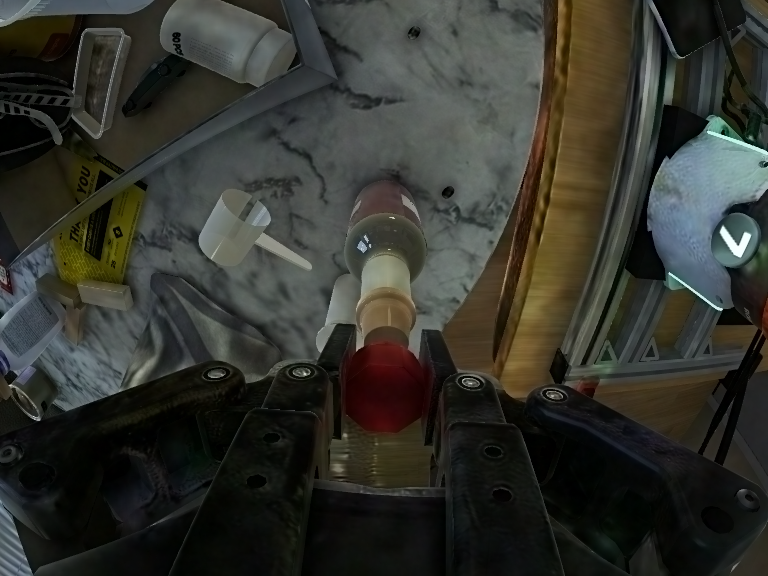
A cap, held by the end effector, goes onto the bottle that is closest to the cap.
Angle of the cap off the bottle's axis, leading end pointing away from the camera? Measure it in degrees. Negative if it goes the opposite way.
14
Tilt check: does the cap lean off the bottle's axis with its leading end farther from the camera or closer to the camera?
Farther
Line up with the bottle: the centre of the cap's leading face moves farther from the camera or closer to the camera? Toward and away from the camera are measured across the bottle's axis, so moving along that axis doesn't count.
Farther
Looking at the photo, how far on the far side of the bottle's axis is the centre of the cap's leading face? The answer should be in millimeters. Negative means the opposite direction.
-8.7
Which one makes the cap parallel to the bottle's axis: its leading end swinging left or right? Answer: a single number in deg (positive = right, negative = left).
-1
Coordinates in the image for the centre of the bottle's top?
(386, 344)
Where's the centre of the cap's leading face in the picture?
(384, 375)
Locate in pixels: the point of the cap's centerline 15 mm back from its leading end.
(383, 401)
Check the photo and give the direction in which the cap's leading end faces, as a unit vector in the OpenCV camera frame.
[0.02, -0.27, 0.96]
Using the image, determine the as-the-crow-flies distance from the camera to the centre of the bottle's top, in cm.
13.9 cm
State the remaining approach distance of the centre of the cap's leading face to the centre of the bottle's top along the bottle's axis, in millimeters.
26.5 mm
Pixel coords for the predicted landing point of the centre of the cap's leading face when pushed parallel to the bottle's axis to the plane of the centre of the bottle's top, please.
(384, 326)
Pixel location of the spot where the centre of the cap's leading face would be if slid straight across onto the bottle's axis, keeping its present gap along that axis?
(386, 394)
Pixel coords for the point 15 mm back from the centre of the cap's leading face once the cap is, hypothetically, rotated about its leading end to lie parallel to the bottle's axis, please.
(384, 411)
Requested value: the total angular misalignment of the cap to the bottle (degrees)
14°
